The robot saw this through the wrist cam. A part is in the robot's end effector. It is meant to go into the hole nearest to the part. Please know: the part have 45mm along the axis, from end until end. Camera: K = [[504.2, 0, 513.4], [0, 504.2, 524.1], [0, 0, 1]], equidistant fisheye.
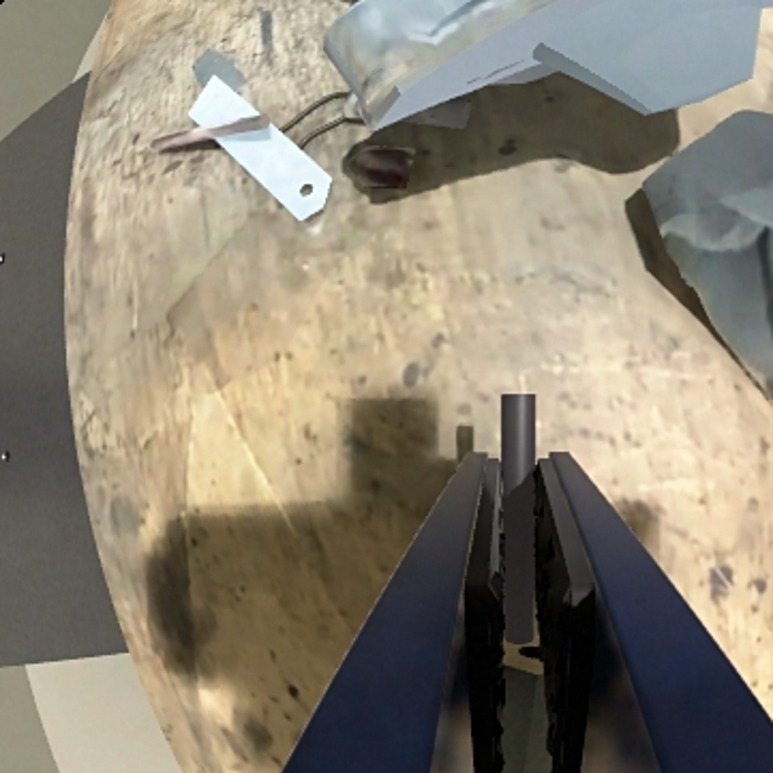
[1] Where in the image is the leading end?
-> [519, 637]
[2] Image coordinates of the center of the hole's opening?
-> [533, 652]
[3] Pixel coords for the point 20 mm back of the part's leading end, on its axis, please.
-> [518, 537]
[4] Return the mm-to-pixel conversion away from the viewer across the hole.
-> 1.9
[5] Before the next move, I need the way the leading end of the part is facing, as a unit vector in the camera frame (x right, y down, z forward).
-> [0.01, 0.96, 0.28]
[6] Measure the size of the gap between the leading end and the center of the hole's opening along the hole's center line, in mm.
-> 4.7
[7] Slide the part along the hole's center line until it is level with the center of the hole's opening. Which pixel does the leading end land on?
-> [516, 659]
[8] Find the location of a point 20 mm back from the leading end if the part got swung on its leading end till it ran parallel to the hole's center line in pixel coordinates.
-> [530, 534]
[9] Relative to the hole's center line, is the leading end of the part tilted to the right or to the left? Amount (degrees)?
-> 6° right
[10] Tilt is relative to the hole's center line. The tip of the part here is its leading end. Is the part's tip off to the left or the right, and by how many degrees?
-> The right, 6°
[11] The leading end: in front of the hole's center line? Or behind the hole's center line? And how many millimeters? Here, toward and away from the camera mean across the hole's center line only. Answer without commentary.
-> 4.5 mm in front
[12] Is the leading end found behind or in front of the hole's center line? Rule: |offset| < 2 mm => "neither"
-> in front
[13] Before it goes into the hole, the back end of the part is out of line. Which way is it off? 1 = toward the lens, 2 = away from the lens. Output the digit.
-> 1
